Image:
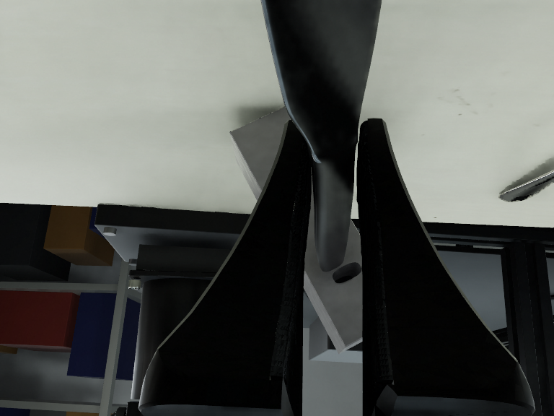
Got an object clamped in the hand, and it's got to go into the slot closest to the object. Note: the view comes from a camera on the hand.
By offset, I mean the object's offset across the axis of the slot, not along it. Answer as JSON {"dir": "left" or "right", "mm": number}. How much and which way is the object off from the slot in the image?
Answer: {"dir": "left", "mm": 6}
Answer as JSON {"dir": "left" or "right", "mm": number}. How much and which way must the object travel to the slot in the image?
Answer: {"dir": "right", "mm": 6}
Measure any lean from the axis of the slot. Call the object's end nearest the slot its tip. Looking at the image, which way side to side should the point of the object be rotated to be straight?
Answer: Left
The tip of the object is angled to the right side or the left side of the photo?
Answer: It is angled to the right side.
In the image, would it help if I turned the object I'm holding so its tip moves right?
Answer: No
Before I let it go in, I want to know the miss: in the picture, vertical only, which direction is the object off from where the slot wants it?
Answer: Up
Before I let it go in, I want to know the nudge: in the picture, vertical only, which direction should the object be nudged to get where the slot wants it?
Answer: Down
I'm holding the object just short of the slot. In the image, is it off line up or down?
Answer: up
